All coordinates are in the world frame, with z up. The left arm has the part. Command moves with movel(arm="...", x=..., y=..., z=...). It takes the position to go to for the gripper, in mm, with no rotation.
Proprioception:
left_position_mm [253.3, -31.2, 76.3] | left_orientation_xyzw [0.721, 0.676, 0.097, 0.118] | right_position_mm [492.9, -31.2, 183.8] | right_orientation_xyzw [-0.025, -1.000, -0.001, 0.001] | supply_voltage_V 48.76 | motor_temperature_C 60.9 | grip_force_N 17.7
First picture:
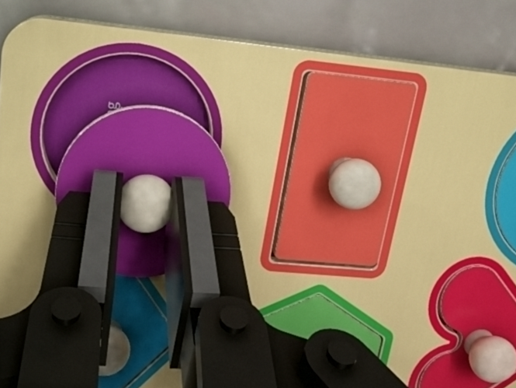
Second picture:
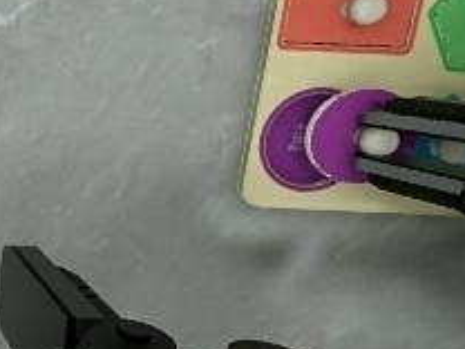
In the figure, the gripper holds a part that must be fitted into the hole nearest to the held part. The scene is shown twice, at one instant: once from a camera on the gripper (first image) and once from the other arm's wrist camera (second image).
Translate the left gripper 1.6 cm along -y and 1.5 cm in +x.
movel(arm="left", x=268.3, y=-47.2, z=76.3)

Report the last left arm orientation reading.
[0.721, 0.676, 0.097, 0.118]
